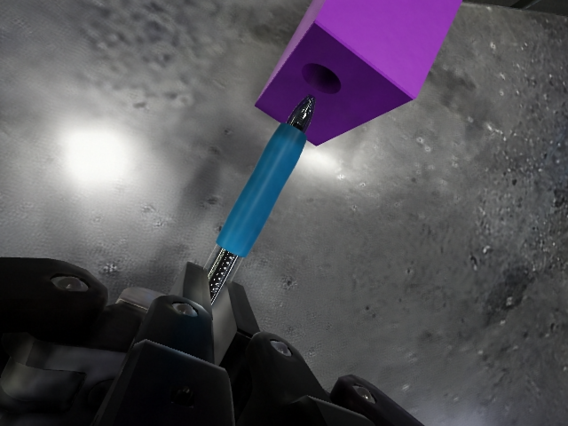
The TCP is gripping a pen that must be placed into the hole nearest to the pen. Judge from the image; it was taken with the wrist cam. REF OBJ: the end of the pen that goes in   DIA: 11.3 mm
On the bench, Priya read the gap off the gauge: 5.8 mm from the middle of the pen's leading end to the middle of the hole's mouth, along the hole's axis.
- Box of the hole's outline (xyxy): [301, 63, 341, 93]
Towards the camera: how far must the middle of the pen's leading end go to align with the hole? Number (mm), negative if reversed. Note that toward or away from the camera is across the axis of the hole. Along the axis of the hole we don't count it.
1.6
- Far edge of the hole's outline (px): [315, 89]
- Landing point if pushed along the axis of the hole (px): [320, 81]
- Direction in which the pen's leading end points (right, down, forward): [0.46, -0.89, 0.02]
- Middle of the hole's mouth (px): [321, 79]
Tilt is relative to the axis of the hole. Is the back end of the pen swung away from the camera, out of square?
Yes
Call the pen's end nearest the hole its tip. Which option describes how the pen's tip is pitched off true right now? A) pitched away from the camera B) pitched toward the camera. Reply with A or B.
B
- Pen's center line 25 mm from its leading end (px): [275, 167]
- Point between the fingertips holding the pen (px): [201, 300]
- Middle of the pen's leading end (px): [312, 96]
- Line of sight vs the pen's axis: 69 degrees
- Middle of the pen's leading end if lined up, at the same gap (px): [313, 94]
